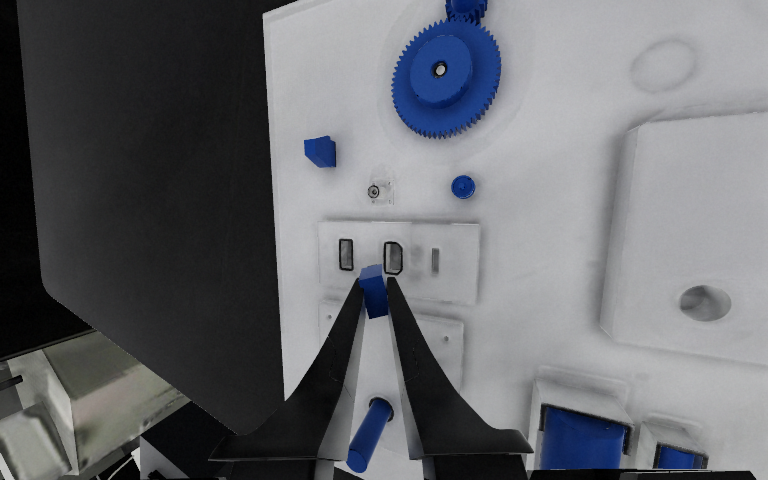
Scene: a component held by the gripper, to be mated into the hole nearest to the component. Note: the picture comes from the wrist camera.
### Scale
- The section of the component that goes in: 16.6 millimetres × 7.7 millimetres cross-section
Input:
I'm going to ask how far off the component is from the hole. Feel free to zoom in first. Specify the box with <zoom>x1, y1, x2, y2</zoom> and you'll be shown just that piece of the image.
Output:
<zoom>330, 220, 430, 320</zoom>
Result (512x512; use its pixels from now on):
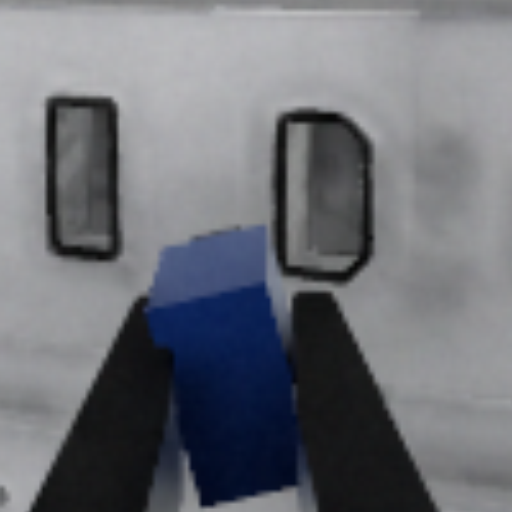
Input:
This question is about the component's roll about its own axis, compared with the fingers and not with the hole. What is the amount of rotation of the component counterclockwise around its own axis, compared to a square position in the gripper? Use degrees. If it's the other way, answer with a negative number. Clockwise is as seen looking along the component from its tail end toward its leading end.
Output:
12.5
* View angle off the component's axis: 21.0°
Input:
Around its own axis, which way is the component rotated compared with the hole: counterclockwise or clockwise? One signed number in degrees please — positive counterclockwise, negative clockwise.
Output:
13.1
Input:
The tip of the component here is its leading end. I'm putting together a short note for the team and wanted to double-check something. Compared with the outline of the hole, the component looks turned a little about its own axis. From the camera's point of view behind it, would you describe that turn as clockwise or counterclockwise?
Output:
Counterclockwise
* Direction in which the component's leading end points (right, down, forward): [0.00, -0.21, 0.98]
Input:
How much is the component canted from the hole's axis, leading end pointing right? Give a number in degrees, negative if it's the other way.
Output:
-21.5
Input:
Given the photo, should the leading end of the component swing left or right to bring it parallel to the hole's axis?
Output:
Right
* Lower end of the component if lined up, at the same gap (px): (246, 242)
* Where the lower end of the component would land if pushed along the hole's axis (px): (316, 244)
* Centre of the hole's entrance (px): (322, 197)
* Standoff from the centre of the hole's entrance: 26.5 mm
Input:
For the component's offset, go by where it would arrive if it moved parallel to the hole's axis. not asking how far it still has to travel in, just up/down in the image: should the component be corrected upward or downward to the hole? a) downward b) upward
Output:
b
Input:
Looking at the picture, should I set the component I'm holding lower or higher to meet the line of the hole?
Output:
higher
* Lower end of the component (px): (239, 295)
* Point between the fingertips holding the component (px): (228, 318)
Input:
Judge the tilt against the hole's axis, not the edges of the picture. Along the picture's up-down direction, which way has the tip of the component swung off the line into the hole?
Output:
Upward
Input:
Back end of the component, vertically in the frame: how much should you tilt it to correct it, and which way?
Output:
4.7°, up
